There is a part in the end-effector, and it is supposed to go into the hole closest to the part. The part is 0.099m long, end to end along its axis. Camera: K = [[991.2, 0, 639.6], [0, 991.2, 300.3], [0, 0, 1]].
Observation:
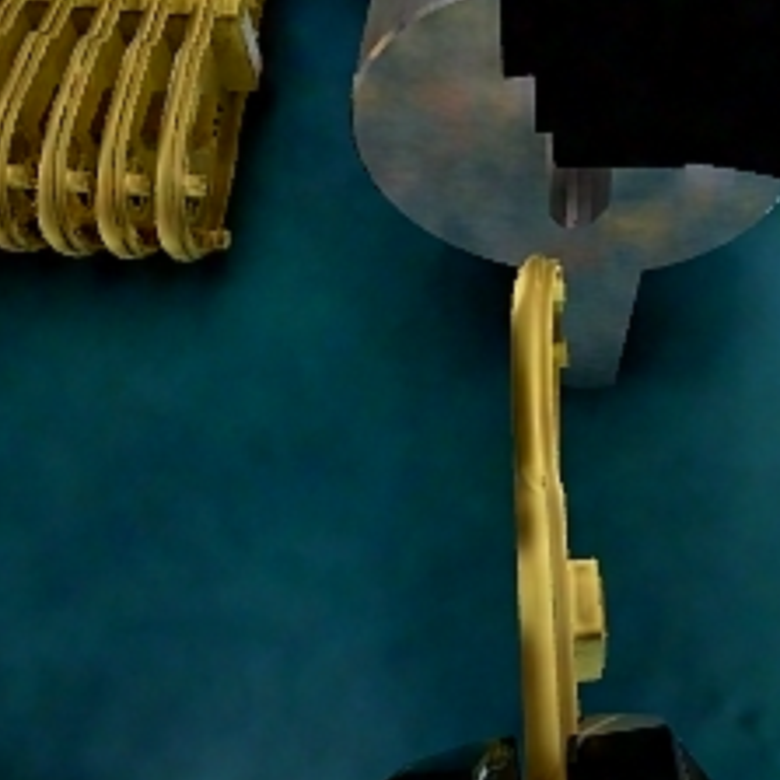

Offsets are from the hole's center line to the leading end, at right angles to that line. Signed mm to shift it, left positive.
-4.3 mm

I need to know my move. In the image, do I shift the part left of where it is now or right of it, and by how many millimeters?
Right of it, 4.3 mm

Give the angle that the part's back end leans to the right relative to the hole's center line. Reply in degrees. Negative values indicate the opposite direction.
6

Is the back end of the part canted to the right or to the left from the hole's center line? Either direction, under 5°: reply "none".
right

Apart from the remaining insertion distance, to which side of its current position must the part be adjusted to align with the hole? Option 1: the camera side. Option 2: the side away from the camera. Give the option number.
1

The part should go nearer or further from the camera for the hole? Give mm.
Nearer, 8.7 mm.

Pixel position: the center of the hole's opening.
[578, 155]

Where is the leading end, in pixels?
[540, 279]

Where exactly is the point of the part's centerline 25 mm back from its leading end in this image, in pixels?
[550, 449]

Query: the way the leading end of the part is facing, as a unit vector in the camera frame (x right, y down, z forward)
[-0.10, -0.85, 0.52]

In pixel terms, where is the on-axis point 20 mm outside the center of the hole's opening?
[572, 278]

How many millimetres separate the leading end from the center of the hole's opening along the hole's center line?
15.0 mm

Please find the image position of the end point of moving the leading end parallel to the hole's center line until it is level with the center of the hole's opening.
[546, 192]

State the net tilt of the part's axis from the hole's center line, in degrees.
6
